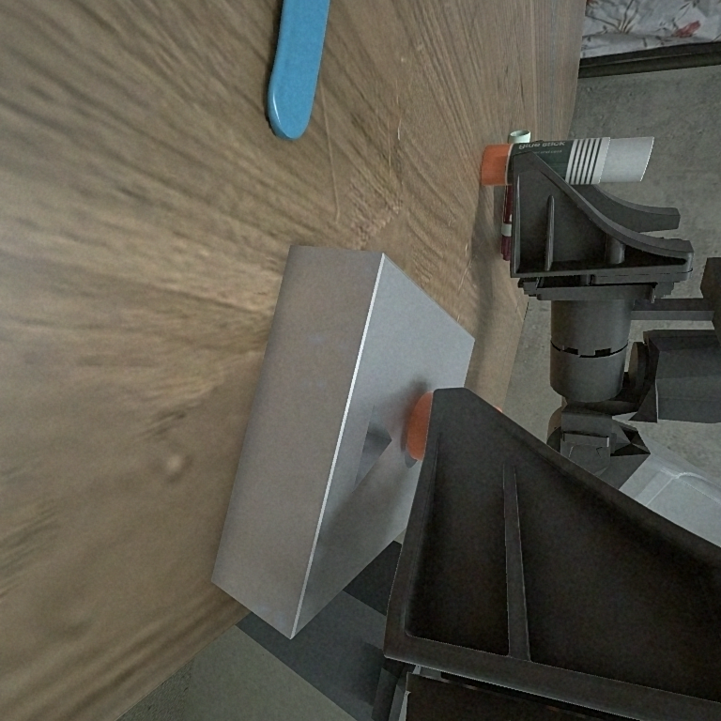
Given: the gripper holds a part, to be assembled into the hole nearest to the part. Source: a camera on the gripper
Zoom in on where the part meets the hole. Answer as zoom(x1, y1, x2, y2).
zoom(310, 300, 490, 480)
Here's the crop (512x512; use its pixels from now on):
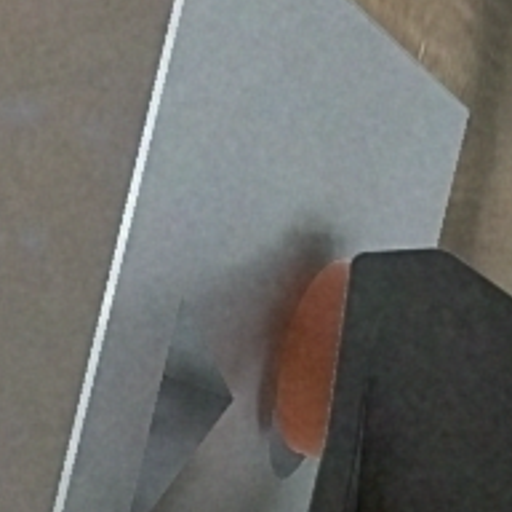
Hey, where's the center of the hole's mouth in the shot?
[311, 377]
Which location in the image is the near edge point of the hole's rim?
[282, 369]
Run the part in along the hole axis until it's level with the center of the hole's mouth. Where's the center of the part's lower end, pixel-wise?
[294, 345]
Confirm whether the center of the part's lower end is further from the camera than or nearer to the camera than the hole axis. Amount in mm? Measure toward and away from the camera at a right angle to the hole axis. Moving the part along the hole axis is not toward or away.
13.2 mm nearer
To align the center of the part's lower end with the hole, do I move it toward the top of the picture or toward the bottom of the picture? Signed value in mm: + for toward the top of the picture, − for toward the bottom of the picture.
-3.6
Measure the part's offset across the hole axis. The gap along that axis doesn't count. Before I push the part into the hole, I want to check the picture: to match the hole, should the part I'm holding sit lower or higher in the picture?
lower
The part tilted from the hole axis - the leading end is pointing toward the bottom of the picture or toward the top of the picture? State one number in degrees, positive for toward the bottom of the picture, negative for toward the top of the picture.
1
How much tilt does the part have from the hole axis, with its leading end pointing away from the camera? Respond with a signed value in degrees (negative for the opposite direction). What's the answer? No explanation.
8
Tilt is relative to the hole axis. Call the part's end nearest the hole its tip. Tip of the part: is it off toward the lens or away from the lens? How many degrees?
Away from the lens, 8°
